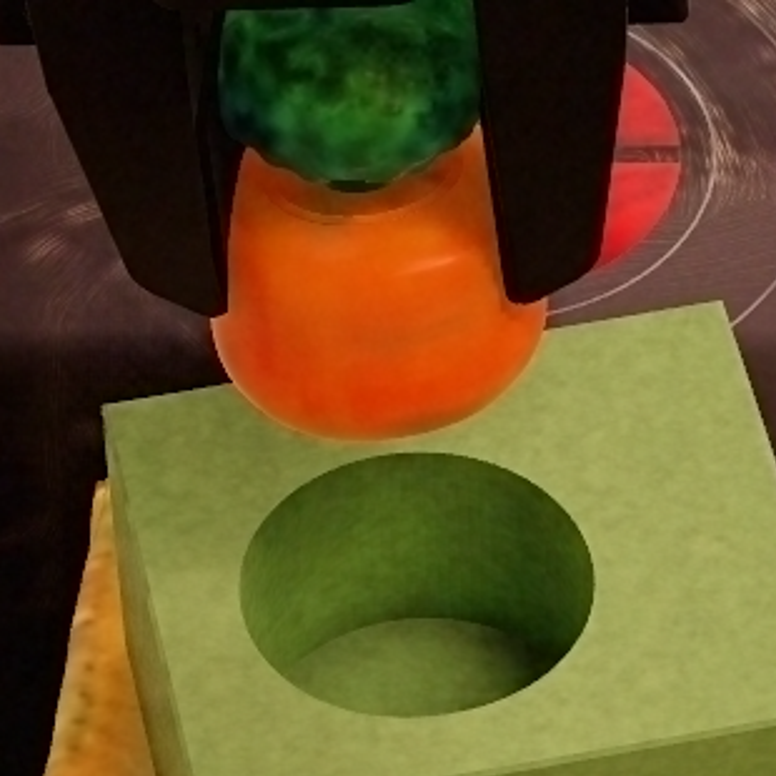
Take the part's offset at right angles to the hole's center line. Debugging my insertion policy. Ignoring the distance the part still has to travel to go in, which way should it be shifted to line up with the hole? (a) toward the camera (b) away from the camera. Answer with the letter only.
a

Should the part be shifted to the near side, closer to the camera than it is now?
Yes

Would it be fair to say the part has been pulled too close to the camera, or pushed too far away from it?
pushed

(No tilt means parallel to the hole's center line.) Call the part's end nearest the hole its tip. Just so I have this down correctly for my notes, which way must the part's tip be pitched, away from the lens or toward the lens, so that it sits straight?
Away

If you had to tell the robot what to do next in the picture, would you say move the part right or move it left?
I'd say move it right.

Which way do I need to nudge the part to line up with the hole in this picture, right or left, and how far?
Right, 2.3 mm

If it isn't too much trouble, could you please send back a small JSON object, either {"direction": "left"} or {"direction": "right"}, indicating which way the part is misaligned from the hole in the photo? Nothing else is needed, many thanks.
{"direction": "left"}

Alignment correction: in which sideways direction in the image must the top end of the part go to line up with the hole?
Right

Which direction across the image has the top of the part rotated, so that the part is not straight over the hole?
Left

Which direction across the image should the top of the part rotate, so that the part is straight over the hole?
Right
